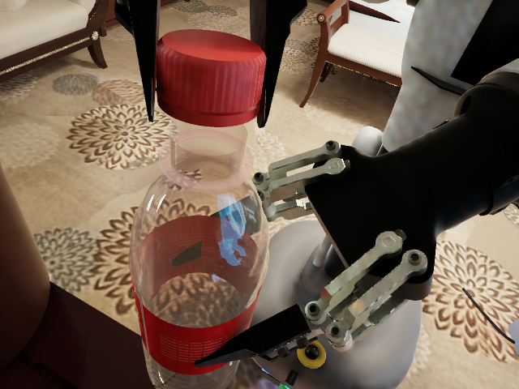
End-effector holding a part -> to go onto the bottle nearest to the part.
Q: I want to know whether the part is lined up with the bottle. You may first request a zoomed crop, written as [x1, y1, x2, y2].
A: [90, 0, 360, 270]
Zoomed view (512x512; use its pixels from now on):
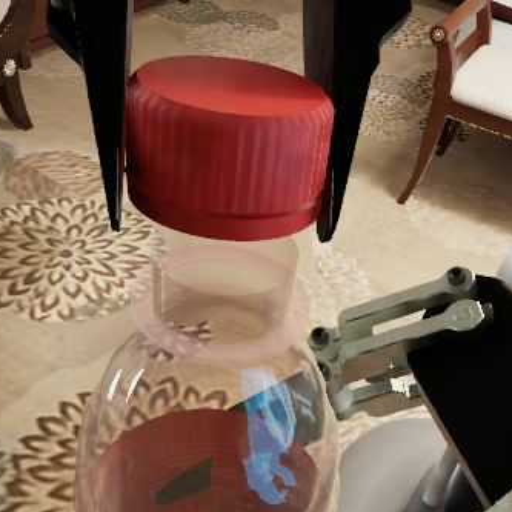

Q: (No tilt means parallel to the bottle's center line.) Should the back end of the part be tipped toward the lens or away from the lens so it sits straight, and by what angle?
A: Toward the lens, 7°

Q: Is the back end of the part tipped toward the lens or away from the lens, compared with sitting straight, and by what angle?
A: Away from the lens, 7°

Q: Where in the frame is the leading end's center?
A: (225, 195)

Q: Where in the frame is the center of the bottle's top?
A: (222, 296)

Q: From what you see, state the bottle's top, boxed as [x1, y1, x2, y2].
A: [130, 243, 309, 358]

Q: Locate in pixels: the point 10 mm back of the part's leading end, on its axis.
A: (230, 134)

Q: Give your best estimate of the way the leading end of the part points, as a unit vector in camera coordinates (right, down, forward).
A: [-0.15, 0.78, 0.60]

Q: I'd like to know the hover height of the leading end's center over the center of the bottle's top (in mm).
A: 21

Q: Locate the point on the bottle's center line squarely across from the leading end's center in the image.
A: (230, 195)

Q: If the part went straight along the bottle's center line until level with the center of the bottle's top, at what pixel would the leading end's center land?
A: (218, 296)
